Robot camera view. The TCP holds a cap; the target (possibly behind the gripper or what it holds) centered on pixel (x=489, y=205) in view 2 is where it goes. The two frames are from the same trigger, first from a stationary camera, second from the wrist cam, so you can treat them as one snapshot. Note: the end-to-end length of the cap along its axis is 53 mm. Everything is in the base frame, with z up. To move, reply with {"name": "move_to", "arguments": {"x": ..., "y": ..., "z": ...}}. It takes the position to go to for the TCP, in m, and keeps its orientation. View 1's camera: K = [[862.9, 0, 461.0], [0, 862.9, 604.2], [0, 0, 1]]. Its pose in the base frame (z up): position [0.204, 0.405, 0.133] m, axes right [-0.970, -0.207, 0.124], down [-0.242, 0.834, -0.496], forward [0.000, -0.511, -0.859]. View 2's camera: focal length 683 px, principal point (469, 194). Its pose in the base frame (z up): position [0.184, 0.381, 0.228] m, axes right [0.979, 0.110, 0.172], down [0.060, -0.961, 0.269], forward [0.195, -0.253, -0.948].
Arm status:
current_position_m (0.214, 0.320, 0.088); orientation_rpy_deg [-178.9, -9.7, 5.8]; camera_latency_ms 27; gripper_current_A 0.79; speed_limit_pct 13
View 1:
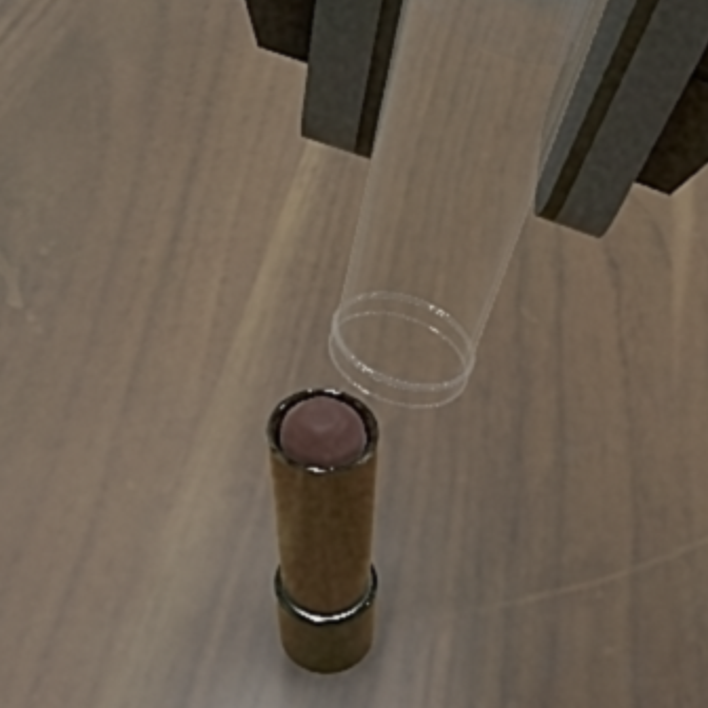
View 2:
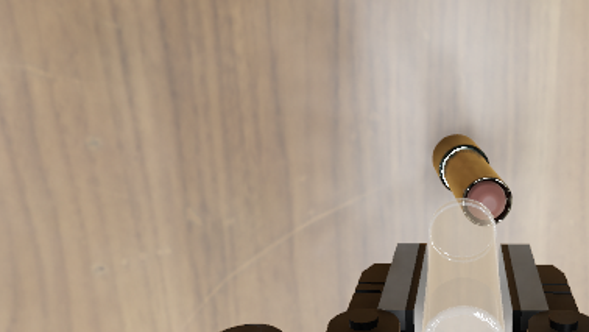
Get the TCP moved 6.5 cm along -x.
{"name": "move_to", "arguments": {"x": 0.149, "y": 0.320, "z": 0.088}}

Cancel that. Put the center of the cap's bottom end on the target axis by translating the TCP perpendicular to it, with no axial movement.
{"name": "move_to", "arguments": {"x": 0.223, "y": 0.325, "z": 0.088}}
